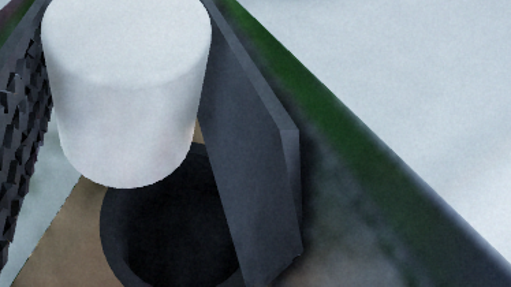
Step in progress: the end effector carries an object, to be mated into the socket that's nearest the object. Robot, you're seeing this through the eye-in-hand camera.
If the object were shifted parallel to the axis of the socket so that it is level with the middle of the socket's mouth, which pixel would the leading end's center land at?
(137, 162)

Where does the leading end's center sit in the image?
(126, 127)

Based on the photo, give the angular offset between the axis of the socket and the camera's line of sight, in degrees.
24 degrees

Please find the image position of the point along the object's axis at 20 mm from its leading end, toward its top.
(126, 70)

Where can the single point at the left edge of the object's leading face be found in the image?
(59, 139)

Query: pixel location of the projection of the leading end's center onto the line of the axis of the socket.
(173, 180)

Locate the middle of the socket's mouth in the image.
(180, 214)

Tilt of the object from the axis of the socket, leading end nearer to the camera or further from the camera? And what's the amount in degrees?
Further, 4 degrees

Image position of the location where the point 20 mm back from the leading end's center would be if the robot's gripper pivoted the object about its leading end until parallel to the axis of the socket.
(107, 69)

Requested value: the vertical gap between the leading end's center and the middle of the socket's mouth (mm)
15.9 mm

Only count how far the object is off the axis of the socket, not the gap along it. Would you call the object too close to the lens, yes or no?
No

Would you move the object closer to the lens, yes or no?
Yes
